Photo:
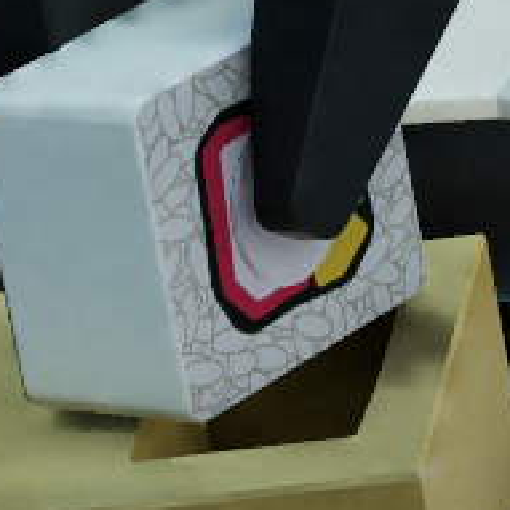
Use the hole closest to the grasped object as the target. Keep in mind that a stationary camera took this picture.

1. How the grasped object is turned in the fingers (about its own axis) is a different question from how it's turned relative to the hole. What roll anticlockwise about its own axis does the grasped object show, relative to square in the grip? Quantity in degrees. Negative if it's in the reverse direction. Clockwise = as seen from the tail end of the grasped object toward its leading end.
-11.7
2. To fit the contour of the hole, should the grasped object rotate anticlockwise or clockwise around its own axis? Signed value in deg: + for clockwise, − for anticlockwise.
-30.3
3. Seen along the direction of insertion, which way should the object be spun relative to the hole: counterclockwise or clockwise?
It should be spun counterclockwise.
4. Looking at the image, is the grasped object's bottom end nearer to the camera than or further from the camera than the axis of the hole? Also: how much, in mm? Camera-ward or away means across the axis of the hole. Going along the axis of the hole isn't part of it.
further, 5 mm
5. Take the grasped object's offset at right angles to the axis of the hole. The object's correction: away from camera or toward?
Toward the camera.
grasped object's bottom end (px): (230, 349)
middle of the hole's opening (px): (267, 373)
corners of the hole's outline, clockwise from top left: (180, 315), (405, 288), (361, 435), (123, 463)
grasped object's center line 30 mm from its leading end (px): (172, 44)
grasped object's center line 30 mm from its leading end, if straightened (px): (173, 45)
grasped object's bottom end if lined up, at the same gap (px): (265, 360)
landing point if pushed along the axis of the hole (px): (233, 362)
